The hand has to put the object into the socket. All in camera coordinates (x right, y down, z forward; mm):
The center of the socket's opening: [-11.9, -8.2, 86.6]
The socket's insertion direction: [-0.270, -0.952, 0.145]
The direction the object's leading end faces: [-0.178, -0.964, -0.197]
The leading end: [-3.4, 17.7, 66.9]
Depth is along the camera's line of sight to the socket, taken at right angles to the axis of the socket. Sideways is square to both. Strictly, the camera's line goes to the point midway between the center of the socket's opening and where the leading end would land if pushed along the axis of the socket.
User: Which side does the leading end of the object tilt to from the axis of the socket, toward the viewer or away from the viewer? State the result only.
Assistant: toward
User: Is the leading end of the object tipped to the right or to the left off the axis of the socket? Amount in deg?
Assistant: 3° right
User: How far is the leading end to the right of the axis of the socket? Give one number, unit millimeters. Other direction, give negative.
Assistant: -0.7
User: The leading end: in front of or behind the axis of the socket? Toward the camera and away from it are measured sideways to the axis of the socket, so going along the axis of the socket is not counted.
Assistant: in front
